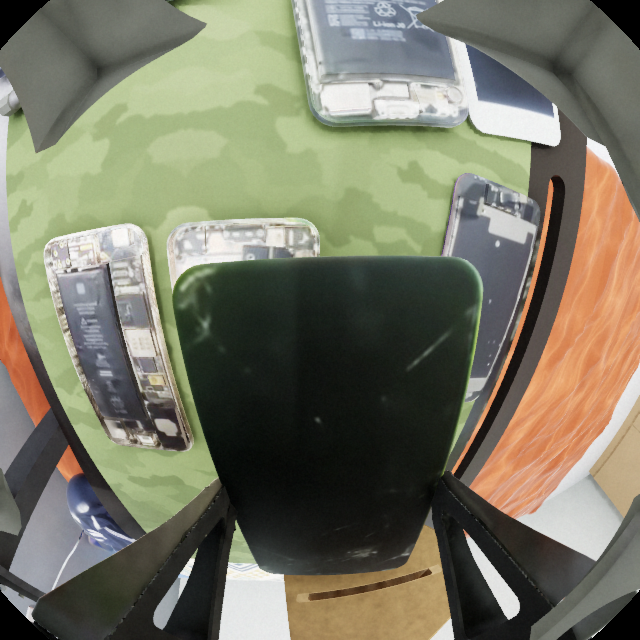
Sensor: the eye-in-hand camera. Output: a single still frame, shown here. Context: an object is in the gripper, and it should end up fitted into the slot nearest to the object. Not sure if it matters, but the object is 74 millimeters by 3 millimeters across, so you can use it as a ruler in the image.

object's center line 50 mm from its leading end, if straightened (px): (334, 542)
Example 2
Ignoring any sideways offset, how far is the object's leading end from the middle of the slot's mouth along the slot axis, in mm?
Unclear when looking along the axis: probably 20 to 41 mm. A side view would help.
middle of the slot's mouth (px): (372, 587)
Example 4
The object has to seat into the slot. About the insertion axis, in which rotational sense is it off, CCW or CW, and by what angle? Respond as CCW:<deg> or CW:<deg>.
CW:7
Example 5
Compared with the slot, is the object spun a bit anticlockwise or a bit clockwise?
clockwise
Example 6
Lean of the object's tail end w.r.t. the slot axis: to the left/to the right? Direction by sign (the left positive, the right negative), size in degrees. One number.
+1
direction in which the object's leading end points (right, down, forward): [0.03, 0.95, 0.31]
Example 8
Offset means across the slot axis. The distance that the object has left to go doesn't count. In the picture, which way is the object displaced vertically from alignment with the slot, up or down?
Up
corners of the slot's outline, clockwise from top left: (308, 593), (430, 567), (432, 574), (309, 601)
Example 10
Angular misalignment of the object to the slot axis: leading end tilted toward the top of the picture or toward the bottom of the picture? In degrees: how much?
down, 7 degrees
